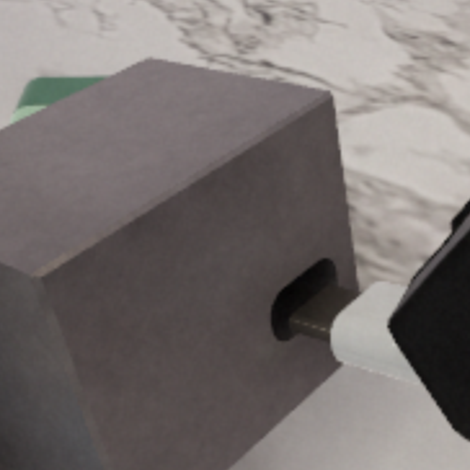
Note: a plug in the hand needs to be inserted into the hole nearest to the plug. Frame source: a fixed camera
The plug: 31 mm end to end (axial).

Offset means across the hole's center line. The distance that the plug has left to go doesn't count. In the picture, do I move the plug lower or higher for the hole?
Move it higher in the picture.

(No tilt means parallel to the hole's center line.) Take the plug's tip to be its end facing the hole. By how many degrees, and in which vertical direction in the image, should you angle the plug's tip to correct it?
4° up

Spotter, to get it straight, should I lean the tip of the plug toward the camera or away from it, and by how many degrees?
Toward the camera, 4°

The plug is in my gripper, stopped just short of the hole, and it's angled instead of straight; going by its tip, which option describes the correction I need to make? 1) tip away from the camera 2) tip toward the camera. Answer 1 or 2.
2

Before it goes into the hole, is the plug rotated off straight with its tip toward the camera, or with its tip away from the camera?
It's rotated with its tip away from the camera.
